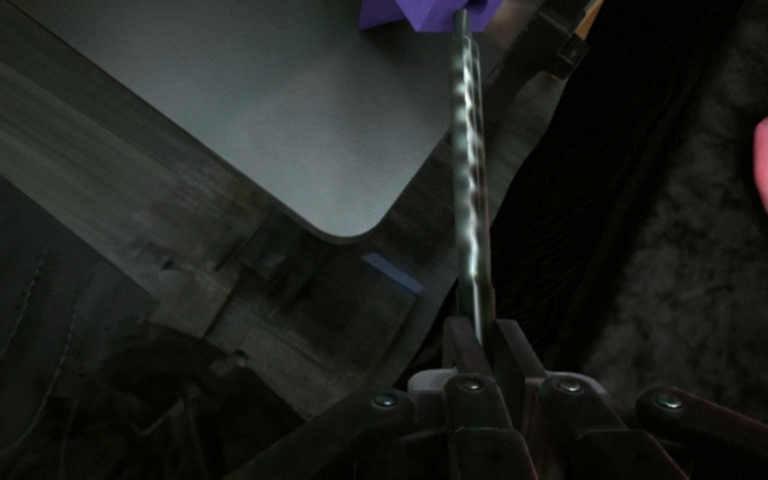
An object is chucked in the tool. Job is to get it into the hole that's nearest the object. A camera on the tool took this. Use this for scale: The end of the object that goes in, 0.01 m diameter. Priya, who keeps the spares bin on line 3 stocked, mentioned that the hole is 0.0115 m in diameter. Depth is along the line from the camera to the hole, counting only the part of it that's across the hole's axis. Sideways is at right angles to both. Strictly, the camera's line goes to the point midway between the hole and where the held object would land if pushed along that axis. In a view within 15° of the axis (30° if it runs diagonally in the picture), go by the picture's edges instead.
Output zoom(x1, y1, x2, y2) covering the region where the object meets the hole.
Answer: zoom(380, 0, 530, 150)
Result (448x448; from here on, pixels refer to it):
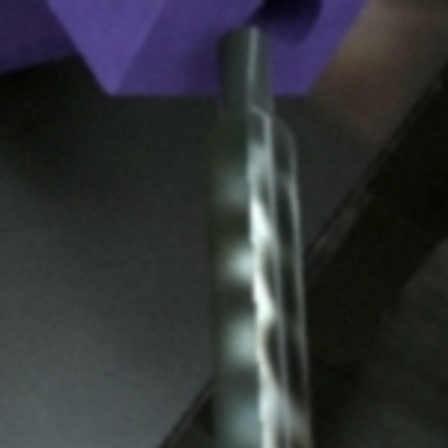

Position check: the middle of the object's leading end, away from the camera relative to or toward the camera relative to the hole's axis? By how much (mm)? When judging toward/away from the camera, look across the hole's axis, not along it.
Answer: Toward, 6.5 mm

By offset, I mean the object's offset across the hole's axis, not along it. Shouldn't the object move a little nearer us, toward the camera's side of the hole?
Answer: No

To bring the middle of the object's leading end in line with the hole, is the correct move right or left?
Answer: Right

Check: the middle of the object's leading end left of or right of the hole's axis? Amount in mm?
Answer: Left, 4.2 mm

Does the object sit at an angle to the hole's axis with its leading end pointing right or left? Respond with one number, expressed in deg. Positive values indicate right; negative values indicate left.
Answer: 26

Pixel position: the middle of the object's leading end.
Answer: (242, 44)

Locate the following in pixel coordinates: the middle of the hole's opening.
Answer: (277, 26)

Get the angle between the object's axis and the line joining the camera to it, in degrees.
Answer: 53 degrees

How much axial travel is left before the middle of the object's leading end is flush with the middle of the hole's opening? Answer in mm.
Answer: 3.0 mm

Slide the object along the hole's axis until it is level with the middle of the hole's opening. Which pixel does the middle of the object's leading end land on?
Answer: (229, 25)

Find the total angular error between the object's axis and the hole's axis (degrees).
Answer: 27 degrees
